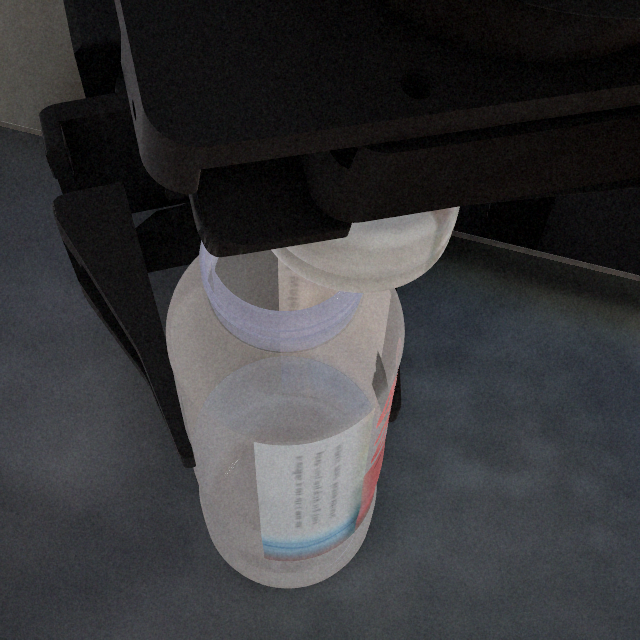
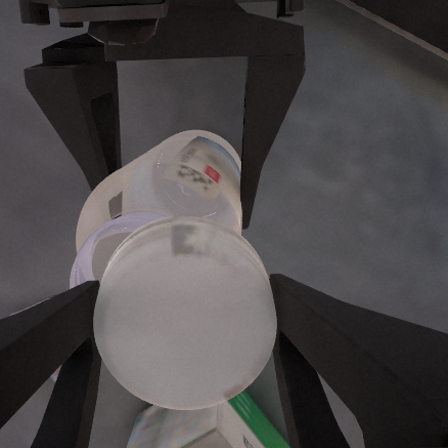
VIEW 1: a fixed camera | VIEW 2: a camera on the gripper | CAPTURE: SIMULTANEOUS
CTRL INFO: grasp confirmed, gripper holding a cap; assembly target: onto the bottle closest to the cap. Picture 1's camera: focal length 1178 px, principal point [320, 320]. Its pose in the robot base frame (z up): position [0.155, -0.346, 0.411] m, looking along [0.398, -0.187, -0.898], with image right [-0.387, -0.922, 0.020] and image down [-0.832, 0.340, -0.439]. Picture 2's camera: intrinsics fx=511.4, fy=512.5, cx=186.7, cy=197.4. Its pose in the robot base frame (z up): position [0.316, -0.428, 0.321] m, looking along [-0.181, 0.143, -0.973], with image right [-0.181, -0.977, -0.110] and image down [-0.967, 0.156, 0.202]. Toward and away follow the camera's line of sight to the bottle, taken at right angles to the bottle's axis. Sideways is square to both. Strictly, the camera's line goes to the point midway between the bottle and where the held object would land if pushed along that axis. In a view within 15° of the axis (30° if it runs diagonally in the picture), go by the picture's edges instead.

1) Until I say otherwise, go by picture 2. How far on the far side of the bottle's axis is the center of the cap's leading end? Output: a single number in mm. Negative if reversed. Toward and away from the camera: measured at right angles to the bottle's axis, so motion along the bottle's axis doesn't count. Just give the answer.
-7.4
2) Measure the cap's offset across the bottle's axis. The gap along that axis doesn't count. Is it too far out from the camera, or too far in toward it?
Too far in toward the camera, 7.4 mm.
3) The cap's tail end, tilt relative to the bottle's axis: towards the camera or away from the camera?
towards
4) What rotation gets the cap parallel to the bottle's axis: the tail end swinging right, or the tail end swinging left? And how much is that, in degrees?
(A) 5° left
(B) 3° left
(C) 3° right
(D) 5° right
A
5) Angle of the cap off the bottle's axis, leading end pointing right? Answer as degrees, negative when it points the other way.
-5
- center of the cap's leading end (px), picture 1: [353, 208]
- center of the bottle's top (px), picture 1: [284, 242]
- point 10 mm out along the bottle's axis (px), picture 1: [284, 217]
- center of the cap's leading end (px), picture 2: [185, 294]
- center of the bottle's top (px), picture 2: [132, 290]
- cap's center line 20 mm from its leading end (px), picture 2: [184, 330]
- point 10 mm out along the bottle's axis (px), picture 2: [123, 305]
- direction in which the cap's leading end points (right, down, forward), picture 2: [0.01, -0.20, 0.98]
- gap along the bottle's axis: 5.8 mm
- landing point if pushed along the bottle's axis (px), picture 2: [188, 286]
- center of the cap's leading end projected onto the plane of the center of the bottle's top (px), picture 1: [352, 222]
